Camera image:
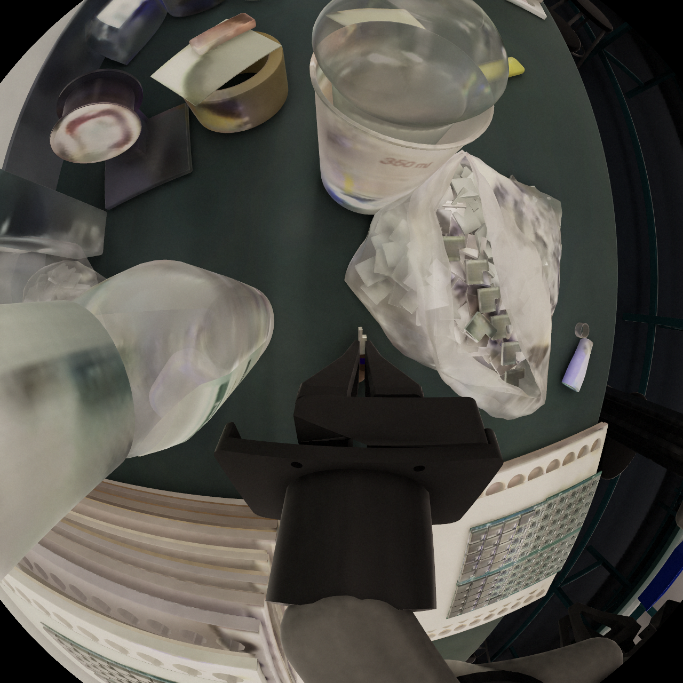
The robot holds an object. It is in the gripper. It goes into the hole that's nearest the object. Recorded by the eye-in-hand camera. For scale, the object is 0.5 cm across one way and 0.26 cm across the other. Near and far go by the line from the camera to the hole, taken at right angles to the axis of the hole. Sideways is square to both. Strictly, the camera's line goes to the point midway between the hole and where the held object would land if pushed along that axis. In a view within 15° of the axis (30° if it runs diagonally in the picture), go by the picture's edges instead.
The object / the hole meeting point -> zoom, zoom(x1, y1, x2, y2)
zoom(310, 290, 410, 390)
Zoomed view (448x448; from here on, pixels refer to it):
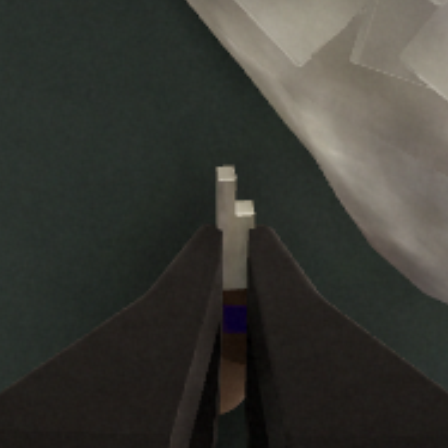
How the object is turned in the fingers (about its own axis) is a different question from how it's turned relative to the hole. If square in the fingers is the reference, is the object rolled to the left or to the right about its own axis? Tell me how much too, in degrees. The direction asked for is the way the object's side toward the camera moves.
6° right
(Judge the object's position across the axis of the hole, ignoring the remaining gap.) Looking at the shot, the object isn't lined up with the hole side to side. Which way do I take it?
Right
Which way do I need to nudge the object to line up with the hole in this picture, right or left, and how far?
Right, 4.0 mm
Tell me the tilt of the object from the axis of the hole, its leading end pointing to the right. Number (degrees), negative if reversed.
21
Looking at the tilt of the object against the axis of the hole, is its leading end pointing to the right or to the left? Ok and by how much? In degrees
21° right
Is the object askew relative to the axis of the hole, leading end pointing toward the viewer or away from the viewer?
Toward
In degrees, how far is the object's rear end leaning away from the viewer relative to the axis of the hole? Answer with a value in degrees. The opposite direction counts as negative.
22
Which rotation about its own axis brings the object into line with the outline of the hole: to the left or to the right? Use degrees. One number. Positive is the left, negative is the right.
3
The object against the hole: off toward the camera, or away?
away
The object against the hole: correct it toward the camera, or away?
toward the camera
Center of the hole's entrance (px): (246, 319)
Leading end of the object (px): (234, 284)
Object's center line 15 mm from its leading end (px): (235, 204)
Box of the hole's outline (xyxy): [226, 307, 265, 331]
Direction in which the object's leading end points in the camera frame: [0.04, 0.75, 0.66]
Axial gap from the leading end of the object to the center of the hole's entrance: 7.2 mm
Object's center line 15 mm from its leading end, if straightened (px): (254, 249)
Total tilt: 30°
